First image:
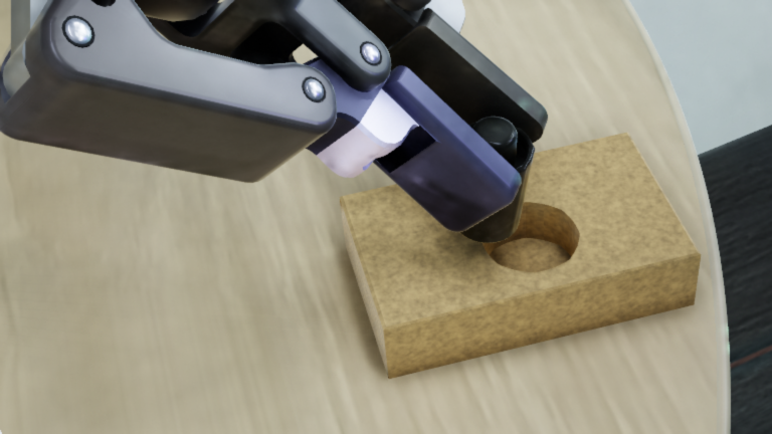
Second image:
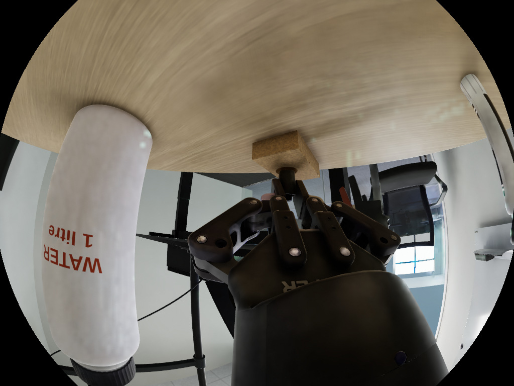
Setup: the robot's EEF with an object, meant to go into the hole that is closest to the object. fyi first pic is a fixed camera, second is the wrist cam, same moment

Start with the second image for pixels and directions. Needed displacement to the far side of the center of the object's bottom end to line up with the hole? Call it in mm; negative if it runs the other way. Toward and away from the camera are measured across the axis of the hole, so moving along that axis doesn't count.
10.3
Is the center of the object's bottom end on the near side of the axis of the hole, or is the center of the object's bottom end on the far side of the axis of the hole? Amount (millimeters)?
Near side, 10.3 mm
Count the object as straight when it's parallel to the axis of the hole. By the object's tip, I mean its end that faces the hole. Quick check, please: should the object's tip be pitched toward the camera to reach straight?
No
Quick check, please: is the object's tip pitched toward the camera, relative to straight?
Yes
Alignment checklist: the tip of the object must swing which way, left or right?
left
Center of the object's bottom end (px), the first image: [485, 218]
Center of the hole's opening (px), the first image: [530, 236]
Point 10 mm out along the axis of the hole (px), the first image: [530, 206]
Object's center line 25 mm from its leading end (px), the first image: [493, 141]
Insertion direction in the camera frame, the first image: [0.07, 0.71, 0.70]
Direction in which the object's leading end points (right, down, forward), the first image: [-0.01, 0.68, 0.74]
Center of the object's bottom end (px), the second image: [286, 171]
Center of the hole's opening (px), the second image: [286, 171]
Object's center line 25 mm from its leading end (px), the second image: [286, 197]
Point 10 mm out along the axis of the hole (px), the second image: [287, 180]
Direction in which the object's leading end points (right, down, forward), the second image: [0.04, -0.98, 0.18]
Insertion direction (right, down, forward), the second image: [0.02, -0.96, 0.27]
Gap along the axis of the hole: 5.1 mm
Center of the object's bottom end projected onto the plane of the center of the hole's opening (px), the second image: [286, 167]
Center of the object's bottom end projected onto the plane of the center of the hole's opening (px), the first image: [486, 233]
